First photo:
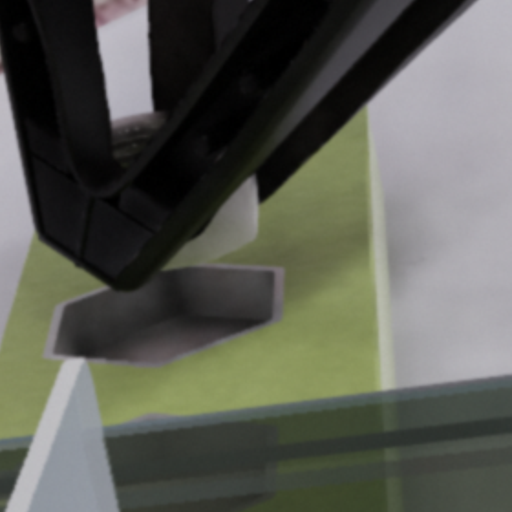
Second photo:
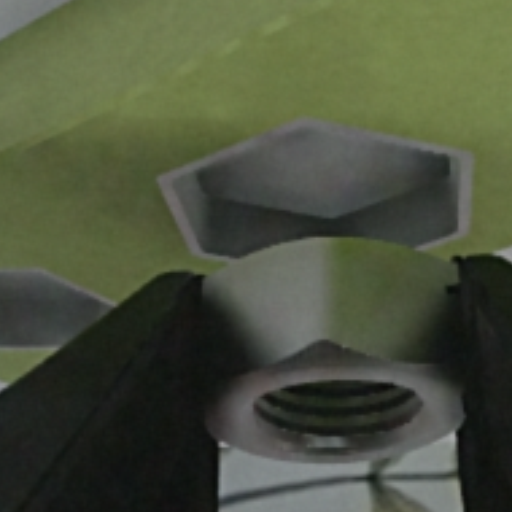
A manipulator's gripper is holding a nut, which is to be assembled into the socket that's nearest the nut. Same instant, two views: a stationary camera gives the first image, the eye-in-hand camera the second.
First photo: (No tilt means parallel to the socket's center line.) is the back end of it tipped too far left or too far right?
right

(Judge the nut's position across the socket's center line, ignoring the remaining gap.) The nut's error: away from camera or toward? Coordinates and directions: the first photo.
Toward the camera.

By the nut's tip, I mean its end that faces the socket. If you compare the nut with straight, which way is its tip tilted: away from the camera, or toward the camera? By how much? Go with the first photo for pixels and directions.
Away from the camera, 3.9 degrees

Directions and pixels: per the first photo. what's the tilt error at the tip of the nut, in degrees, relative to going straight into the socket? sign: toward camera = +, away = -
-3.9°

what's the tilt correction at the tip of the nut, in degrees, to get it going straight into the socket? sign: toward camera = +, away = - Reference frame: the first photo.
+3.9°

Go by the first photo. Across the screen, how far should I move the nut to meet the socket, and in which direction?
2.1 mm to the left

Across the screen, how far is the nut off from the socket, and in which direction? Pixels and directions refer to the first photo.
2.1 mm to the right

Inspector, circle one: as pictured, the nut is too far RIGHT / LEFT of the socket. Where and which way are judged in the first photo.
Right
